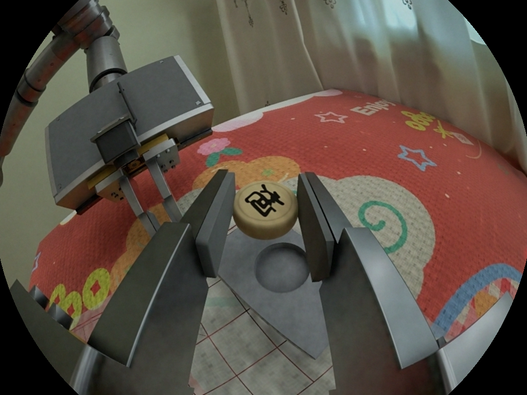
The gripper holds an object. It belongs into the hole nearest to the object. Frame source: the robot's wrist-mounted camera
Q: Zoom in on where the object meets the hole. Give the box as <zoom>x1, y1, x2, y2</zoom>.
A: <zoom>180, 170, 360, 350</zoom>
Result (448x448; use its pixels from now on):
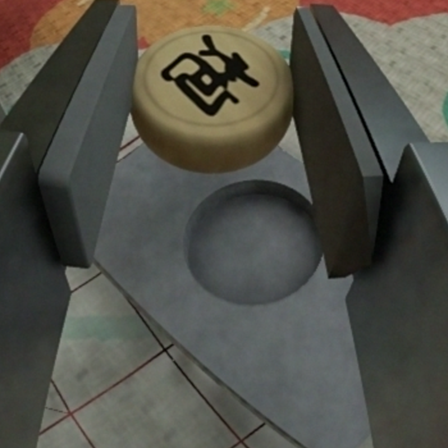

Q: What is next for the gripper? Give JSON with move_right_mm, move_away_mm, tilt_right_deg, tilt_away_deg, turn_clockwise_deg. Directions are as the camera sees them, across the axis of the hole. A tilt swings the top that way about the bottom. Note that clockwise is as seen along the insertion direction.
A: {"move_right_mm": 3.8, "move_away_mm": -12.9, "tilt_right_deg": -8, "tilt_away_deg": 2, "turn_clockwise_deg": 0}
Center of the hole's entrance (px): (253, 238)
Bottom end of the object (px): (211, 116)
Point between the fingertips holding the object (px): (213, 43)
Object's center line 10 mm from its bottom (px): (212, 77)
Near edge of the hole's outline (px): (265, 304)
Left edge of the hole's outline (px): (182, 250)
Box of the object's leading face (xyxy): [137, 65, 285, 178]
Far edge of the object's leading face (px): (203, 65)
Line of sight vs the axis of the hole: 26 degrees
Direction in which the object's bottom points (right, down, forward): [-0.01, 0.72, 0.69]
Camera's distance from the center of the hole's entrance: 9.9 cm
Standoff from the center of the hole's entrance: 25.8 mm
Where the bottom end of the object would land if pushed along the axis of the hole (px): (226, 191)
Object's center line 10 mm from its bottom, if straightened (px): (203, 77)
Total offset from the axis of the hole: 13.5 mm
